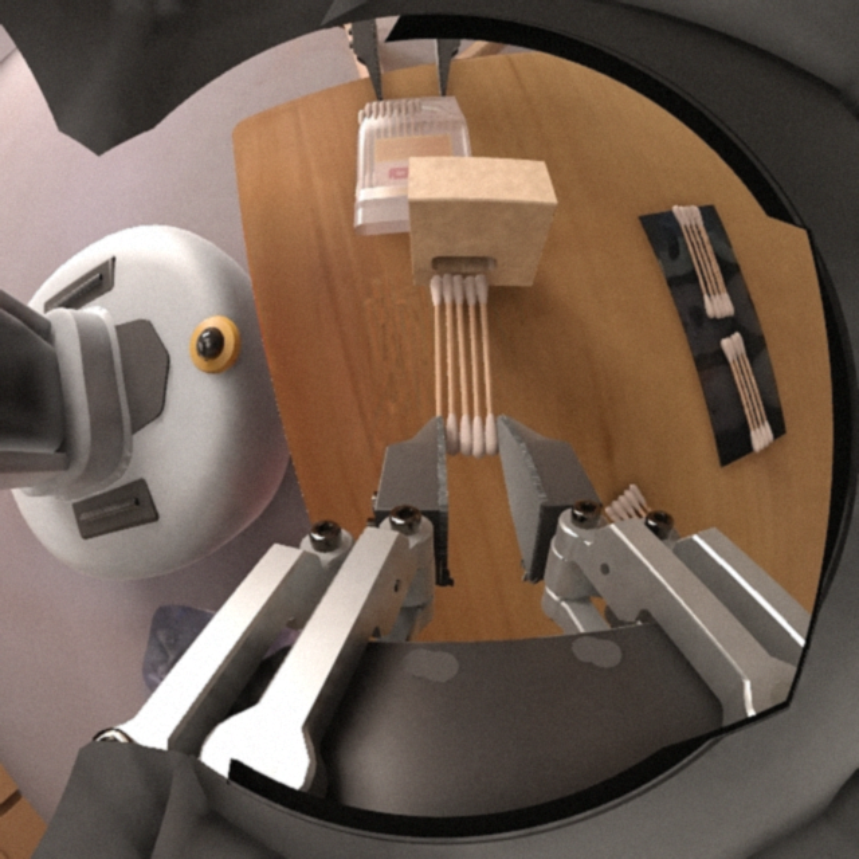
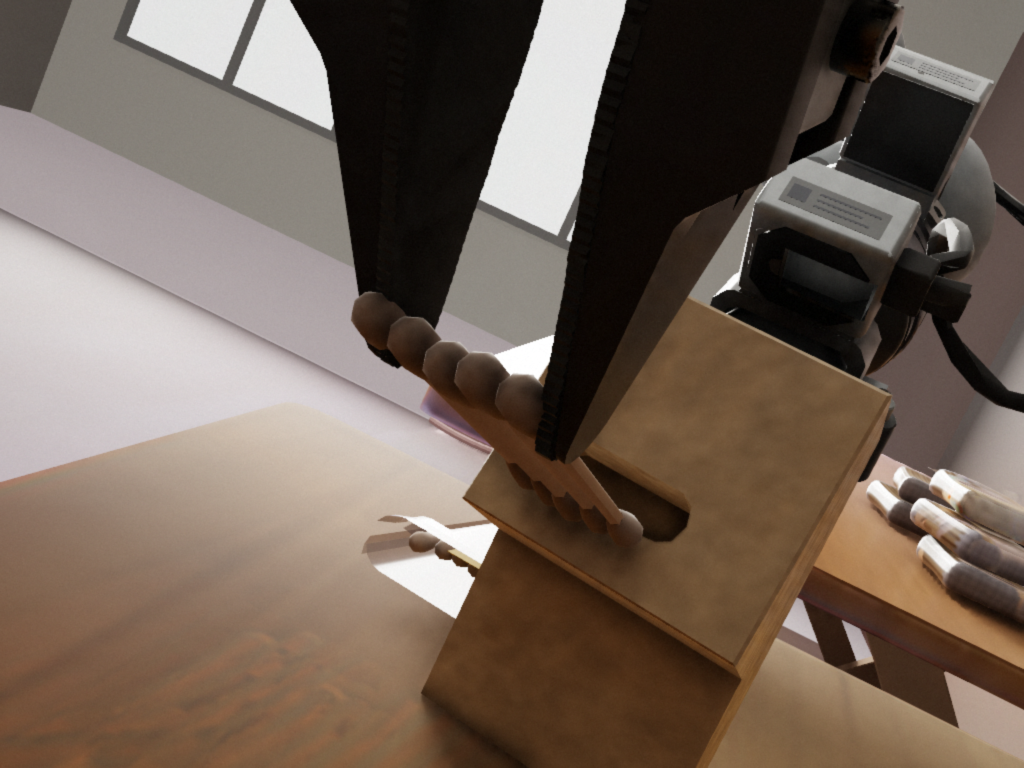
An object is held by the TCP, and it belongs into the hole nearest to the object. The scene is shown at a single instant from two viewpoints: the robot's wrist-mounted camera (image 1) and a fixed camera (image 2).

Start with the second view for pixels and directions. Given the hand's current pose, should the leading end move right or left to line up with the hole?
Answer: Right
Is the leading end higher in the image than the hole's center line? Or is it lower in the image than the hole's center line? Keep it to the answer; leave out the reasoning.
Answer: Lower
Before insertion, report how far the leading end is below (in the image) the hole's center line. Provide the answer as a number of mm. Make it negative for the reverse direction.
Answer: 3.5
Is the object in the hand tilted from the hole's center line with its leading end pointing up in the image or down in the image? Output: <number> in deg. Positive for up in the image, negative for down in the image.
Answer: 1
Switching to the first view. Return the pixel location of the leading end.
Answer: x=459, y=275
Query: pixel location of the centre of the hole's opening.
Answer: x=464, y=264
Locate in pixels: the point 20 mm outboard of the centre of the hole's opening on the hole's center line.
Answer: x=467, y=308
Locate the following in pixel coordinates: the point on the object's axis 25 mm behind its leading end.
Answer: x=462, y=331
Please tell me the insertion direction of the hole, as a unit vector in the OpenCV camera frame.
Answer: [-0.01, -0.95, 0.31]
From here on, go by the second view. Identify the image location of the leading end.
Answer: x=582, y=510
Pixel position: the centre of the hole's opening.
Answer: x=610, y=487
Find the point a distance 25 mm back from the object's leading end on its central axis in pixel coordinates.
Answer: x=545, y=470
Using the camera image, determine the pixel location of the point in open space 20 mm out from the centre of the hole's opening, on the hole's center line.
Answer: x=588, y=452
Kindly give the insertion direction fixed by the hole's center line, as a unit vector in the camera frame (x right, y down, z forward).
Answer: [0.23, 0.32, 0.92]
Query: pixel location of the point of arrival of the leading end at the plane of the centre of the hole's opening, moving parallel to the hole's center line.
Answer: x=583, y=512
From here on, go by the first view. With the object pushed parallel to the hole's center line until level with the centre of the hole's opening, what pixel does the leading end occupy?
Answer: x=459, y=273
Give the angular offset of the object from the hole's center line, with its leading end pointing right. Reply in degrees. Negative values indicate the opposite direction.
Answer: 1
